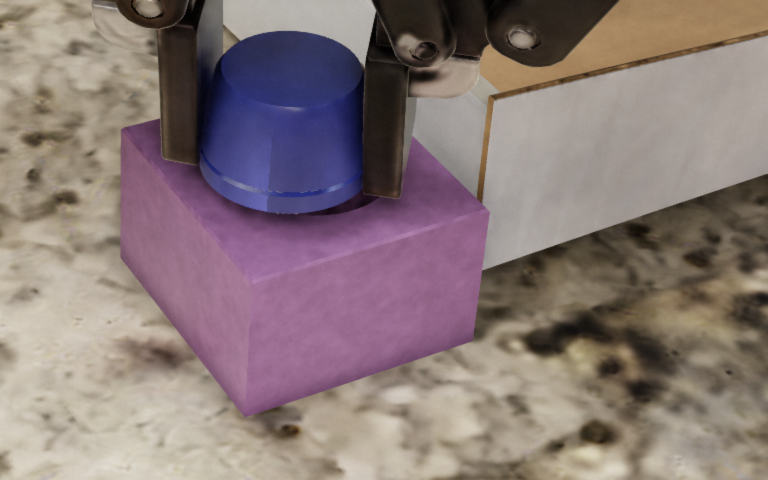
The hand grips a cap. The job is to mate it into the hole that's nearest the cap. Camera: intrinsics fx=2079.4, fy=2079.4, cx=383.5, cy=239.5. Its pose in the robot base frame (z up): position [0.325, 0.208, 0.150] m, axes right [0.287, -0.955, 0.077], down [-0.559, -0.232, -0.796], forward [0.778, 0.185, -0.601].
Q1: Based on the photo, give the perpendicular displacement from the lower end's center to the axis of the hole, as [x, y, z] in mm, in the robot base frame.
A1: [12.6, -0.9, 0.0]
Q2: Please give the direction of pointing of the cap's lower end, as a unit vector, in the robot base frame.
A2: [0.01, 0.00, -1.00]
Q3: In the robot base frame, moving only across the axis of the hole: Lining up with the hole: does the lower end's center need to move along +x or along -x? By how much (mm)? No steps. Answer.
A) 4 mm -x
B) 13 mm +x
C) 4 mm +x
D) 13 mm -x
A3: B
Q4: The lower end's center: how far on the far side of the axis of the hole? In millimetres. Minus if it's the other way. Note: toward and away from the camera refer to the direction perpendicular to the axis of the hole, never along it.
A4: -12
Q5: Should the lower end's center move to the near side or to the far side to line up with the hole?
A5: far side
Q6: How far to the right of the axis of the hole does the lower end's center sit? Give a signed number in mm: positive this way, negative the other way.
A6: -4
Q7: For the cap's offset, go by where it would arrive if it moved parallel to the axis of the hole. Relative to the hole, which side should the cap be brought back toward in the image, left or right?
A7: Right
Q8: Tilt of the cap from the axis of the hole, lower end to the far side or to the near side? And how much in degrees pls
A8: far side, 0.6°
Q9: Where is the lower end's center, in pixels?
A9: (285, 166)
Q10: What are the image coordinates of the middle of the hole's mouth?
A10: (309, 164)
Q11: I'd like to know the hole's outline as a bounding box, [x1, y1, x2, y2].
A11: [223, 117, 394, 215]
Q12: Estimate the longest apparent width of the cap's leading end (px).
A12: 172 px
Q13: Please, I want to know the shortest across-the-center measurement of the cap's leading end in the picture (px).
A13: 99 px
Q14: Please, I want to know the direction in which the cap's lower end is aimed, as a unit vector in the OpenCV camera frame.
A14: [-0.07, 0.79, 0.61]
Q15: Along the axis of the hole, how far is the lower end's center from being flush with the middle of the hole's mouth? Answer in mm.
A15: 8 mm
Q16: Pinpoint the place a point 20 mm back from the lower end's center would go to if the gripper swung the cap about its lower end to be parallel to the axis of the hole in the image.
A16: (291, 74)
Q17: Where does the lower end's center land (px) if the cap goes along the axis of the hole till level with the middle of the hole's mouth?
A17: (283, 199)
